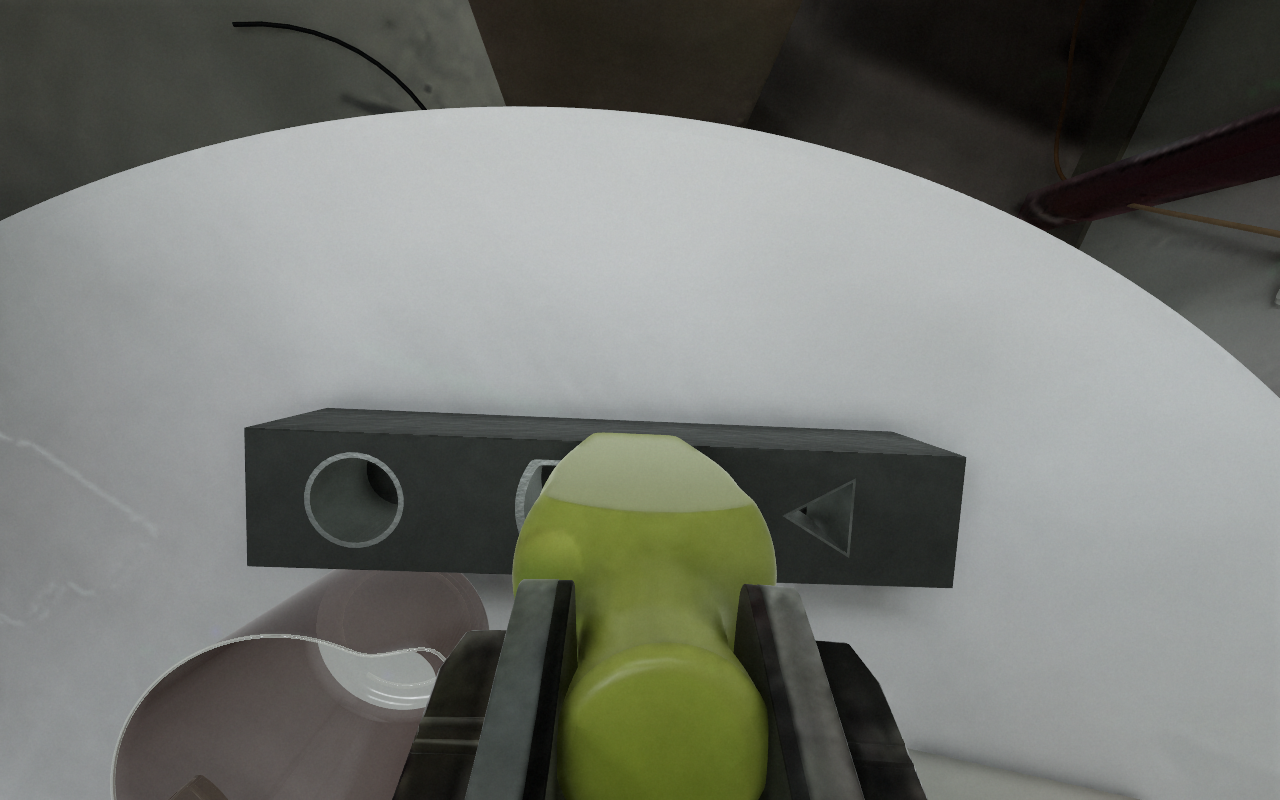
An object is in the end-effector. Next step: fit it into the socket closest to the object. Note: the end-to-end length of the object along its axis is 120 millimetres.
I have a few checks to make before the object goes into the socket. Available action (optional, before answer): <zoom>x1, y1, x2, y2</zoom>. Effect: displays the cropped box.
<zoom>370, 120, 1050, 800</zoom>
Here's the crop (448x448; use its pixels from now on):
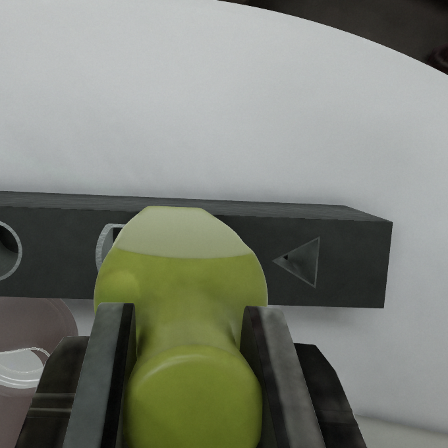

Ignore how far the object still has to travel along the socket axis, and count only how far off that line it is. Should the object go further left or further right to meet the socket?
left

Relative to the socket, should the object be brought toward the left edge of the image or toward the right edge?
It should be brought toward the left edge.

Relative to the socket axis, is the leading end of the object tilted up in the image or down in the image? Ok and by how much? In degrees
0 deg

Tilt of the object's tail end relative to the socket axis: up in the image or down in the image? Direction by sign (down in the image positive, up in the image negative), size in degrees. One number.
0

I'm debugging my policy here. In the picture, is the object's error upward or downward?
Upward

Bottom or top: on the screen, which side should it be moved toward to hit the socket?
bottom

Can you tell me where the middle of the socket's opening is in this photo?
(148, 256)

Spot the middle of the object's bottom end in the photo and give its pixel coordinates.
(173, 231)

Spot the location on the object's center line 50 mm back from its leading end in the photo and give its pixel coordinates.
(177, 266)

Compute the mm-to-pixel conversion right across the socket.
2.2

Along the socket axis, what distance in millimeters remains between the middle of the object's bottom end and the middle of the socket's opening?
2.1 mm

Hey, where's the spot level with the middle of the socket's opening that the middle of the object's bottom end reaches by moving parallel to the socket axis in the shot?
(173, 230)
